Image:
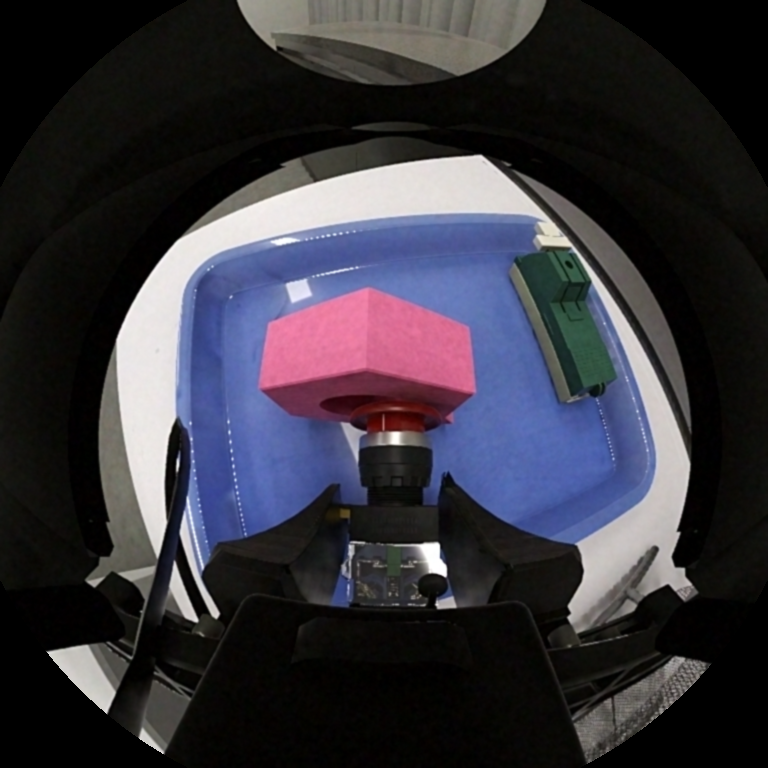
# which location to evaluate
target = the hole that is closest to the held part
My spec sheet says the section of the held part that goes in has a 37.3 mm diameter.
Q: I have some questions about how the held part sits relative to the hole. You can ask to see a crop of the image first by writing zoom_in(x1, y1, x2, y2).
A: zoom_in(210, 300, 530, 620)
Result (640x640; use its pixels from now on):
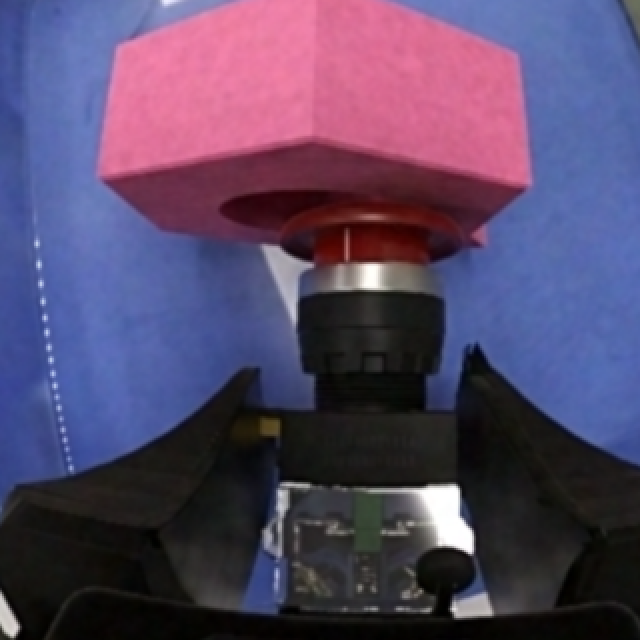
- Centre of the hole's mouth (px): (314,215)
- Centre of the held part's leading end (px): (371,219)
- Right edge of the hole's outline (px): (409,215)
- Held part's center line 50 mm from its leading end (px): (369,469)
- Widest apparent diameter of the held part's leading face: 153 px
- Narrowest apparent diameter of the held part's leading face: 47 px
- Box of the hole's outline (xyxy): [218, 189, 409, 233]
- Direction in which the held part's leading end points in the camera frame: [0.02, -0.92, 0.39]
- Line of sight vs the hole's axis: 76.9°
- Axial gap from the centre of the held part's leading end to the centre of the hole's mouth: 1.5 mm
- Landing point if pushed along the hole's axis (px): (371,212)

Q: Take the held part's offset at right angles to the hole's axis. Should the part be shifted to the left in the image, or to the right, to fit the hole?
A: It should be shifted to the left.

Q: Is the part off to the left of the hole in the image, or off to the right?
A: It's off to the right.

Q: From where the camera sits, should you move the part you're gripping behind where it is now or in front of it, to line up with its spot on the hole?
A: Behind

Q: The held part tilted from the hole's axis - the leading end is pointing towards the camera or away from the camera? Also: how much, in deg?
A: Away, 5.1°

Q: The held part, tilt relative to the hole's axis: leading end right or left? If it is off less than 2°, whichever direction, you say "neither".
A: neither

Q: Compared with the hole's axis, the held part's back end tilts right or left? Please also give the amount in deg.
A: Left, 0.6°
